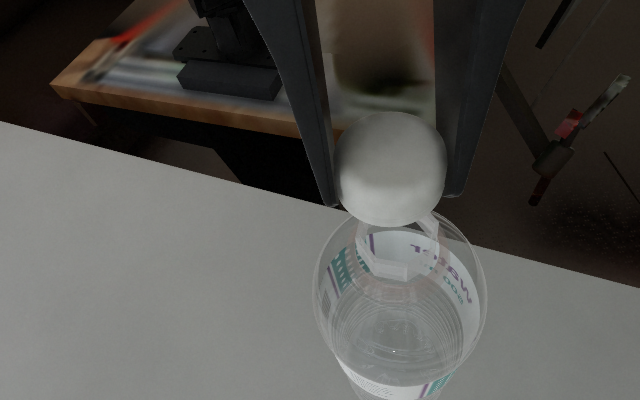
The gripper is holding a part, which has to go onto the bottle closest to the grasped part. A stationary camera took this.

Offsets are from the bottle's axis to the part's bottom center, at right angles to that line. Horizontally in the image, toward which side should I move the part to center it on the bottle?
The right.
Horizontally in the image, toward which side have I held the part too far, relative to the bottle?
The left.
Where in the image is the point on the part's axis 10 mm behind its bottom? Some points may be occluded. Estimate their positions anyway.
(388, 156)
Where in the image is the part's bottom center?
(388, 179)
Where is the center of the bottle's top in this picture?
(396, 229)
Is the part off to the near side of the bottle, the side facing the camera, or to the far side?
far
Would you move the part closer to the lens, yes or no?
Yes
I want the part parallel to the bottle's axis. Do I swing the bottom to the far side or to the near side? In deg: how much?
near side, 2°
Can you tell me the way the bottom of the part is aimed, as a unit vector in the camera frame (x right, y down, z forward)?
[0.14, 0.52, 0.84]
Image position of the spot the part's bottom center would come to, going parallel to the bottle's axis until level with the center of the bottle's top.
(388, 203)
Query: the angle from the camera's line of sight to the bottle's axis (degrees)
29°
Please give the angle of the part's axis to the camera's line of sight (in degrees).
34°
